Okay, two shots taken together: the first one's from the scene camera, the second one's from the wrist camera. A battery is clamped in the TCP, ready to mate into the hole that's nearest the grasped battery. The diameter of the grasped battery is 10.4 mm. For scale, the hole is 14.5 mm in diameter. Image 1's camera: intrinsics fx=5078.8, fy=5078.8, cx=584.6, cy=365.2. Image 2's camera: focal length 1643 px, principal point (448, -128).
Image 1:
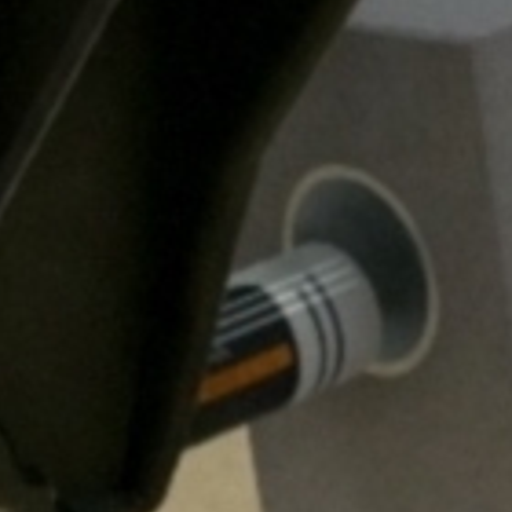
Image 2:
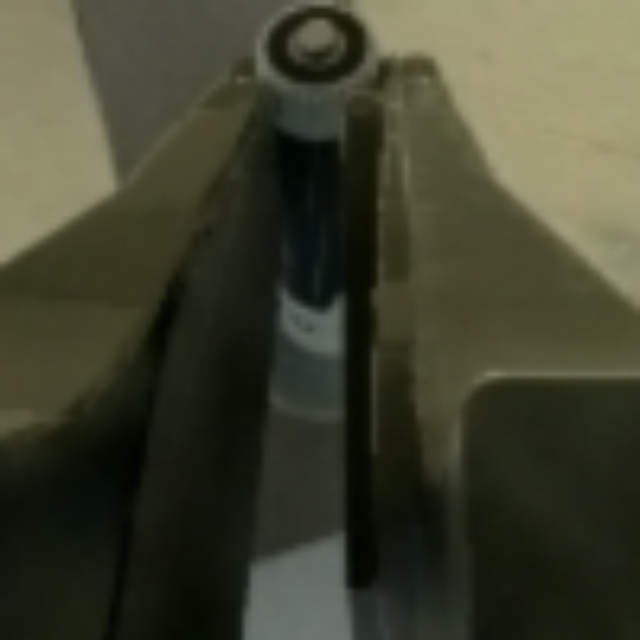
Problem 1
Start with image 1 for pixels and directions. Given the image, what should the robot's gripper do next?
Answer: Move the battery 1.8 mm toward the top of the picture and 2.3 mm nearer to the camera. Then slide it straight in.
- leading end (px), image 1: (337, 306)
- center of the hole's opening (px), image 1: (359, 270)
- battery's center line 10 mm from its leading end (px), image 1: (238, 349)
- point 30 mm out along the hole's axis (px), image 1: (53, 404)
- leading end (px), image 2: (333, 312)
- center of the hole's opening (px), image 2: (327, 344)
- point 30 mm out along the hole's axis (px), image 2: (313, 170)
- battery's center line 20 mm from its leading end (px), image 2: (326, 198)
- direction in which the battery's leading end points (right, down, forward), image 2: [-0.01, 0.72, 0.69]
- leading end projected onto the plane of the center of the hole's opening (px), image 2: (334, 319)
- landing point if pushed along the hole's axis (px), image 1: (351, 300)
